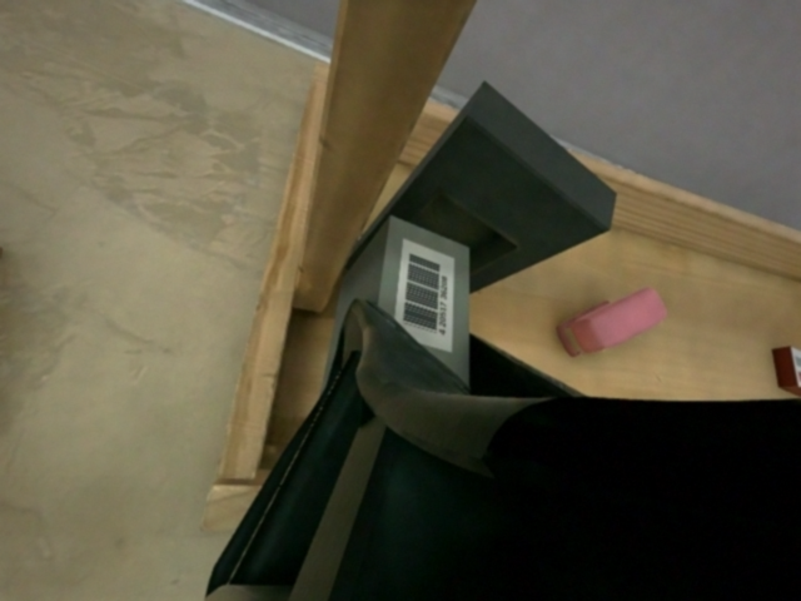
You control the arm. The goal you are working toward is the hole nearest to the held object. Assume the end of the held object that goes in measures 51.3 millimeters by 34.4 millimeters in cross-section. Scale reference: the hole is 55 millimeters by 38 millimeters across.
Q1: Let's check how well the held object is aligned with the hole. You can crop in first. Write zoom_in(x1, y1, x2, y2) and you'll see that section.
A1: zoom_in(270, 90, 580, 400)
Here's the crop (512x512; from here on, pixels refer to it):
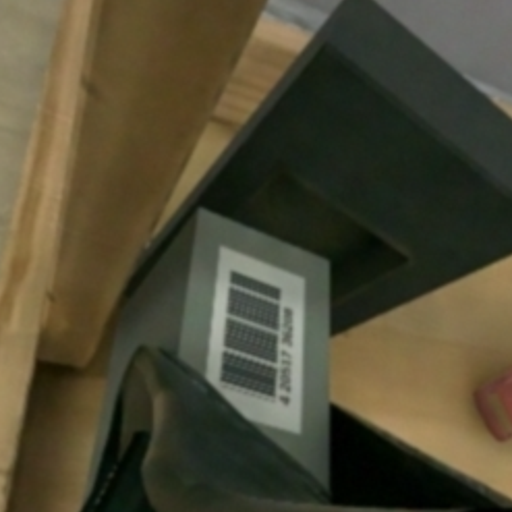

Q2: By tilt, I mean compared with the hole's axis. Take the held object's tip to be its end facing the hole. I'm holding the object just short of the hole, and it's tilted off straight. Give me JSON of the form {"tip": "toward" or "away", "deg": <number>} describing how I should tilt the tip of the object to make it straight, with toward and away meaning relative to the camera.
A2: {"tip": "toward", "deg": 7}

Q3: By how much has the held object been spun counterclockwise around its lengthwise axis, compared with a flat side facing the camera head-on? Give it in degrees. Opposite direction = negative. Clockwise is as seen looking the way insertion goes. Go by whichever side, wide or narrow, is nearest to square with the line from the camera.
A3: -24
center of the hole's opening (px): [286, 260]
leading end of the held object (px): [215, 288]
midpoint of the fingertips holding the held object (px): [263, 358]
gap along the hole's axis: 0.016 m
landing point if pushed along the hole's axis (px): [238, 240]
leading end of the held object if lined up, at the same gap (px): [265, 309]
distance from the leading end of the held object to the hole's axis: 0.014 m
